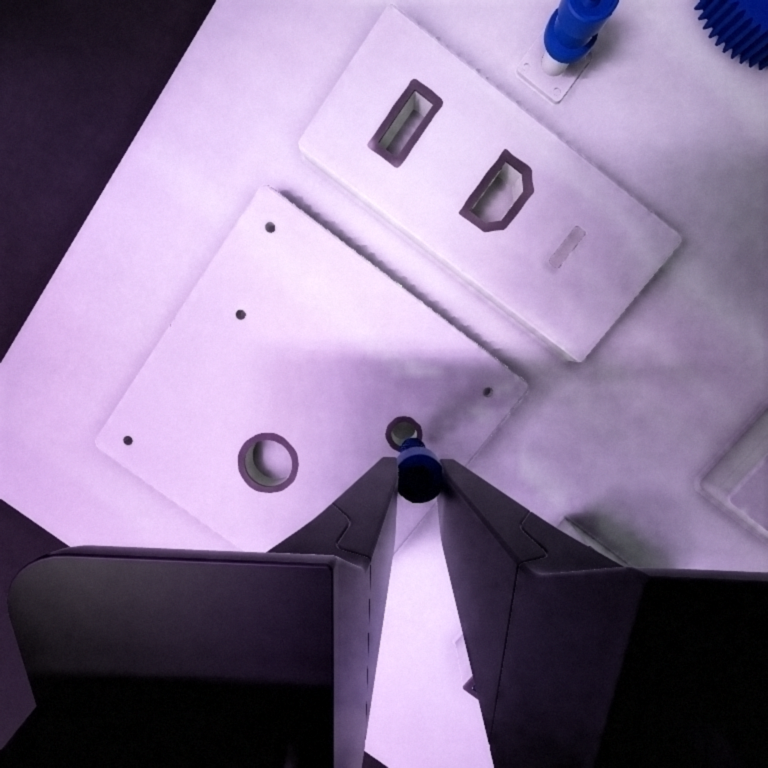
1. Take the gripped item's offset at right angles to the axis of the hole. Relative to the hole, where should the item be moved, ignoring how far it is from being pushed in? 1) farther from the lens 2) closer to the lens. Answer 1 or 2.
2
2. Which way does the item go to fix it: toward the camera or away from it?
Toward the camera, 3.2 mm.
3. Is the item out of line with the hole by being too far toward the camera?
No
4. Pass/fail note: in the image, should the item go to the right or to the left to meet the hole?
To the left
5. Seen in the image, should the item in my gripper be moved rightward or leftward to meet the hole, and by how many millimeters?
Leftward, 2.5 mm
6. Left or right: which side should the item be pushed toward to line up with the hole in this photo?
left
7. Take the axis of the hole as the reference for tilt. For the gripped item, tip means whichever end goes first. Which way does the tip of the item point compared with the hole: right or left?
Left
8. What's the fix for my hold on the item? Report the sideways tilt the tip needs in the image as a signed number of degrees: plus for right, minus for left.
2°
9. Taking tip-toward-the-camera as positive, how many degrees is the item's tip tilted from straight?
-2 degrees
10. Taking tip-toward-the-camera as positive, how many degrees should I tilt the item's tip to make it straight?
2 degrees
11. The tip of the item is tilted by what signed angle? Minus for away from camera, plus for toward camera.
-2°
